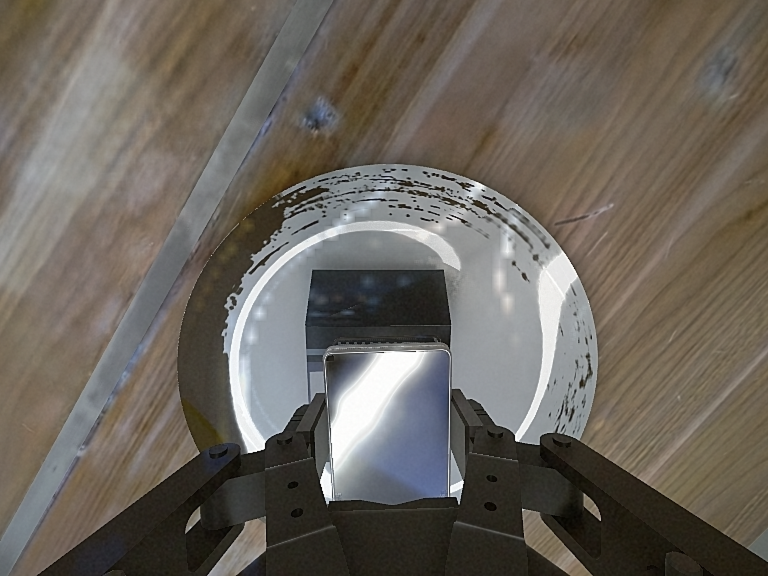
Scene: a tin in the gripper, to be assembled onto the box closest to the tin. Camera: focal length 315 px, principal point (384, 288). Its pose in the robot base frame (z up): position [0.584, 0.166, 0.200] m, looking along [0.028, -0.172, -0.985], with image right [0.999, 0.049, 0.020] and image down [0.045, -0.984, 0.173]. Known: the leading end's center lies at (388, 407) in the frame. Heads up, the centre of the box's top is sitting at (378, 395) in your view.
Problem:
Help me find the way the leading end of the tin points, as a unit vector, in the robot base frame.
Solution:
[0.01, 0.01, -1.00]

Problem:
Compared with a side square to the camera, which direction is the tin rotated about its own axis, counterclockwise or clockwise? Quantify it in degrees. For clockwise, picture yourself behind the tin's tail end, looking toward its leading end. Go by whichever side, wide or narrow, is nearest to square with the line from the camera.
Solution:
Clockwise, 1°

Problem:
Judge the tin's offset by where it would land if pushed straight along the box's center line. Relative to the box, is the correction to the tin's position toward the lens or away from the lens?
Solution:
Away from the lens

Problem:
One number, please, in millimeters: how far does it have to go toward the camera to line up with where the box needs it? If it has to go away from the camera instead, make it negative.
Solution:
-5.1 mm

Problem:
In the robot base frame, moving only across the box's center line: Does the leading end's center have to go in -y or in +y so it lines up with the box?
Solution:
-y

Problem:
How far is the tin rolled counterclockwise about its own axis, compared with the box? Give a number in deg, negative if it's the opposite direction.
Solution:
2

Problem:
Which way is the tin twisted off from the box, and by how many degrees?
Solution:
Counterclockwise, 2°
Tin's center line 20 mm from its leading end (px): (389, 434)
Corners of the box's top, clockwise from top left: (304, 323), (452, 322), (446, 461), (310, 463)
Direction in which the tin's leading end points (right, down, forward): [-0.01, -0.19, 0.98]
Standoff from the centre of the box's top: 20.9 mm
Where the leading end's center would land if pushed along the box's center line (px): (387, 386)
